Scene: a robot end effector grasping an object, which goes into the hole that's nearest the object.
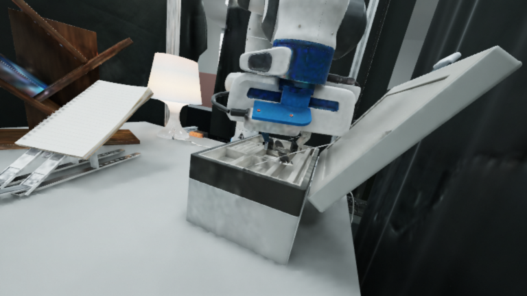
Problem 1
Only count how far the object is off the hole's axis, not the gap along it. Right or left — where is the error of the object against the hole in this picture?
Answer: Right
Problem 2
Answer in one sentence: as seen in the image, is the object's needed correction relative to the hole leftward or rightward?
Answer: Its needed correction is leftward.
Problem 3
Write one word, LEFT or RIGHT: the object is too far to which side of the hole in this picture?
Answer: RIGHT
